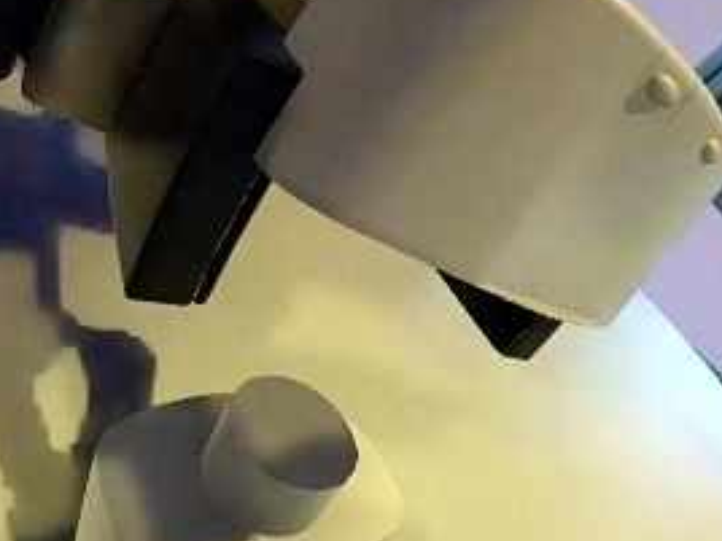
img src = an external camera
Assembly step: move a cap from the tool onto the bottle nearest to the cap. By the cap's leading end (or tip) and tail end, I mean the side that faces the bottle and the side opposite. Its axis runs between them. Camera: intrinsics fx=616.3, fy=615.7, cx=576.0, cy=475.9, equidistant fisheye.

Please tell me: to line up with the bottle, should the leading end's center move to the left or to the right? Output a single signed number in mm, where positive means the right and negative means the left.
0
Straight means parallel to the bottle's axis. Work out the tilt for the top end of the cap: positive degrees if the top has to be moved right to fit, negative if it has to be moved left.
+6°
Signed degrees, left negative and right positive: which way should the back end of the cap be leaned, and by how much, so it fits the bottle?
+6°
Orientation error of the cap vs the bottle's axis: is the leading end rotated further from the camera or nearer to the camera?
Nearer
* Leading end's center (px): (451, 230)
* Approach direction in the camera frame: [-0.69, 0.58, 0.45]
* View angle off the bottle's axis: 49°
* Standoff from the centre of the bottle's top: 32 mm
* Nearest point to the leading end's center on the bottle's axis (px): (449, 227)
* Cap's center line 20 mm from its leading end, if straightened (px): (595, 76)
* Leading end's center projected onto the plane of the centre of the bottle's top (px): (296, 432)
